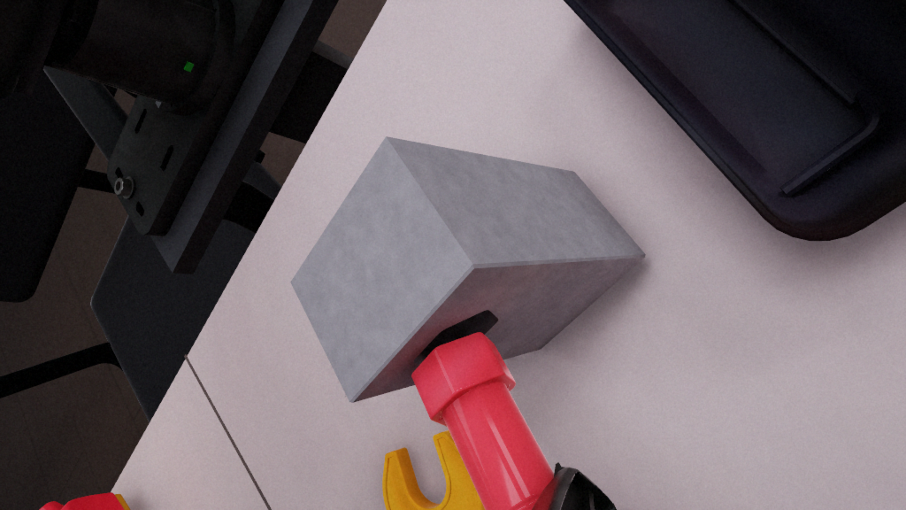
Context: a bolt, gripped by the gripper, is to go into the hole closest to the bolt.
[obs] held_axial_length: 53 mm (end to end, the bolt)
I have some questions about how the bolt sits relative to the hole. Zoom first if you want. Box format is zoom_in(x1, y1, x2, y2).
zoom_in(270, 160, 620, 510)
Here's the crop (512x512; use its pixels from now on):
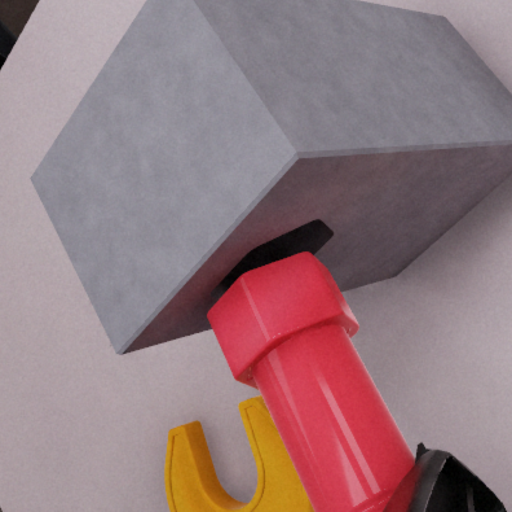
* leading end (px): (268, 291)
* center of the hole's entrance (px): (274, 263)
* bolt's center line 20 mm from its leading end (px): (327, 409)
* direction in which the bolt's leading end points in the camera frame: [-0.42, -0.73, 0.54]
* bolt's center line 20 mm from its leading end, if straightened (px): (338, 407)
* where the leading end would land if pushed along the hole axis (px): (257, 273)

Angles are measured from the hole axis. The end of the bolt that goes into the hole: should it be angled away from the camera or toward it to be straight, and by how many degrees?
Toward the camera, 8°

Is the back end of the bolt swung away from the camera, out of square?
No

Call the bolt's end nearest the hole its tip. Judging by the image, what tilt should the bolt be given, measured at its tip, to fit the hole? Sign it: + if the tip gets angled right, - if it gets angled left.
-4°

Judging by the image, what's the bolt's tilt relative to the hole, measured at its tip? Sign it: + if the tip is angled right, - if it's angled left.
4°

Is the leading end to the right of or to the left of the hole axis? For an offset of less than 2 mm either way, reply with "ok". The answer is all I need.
left
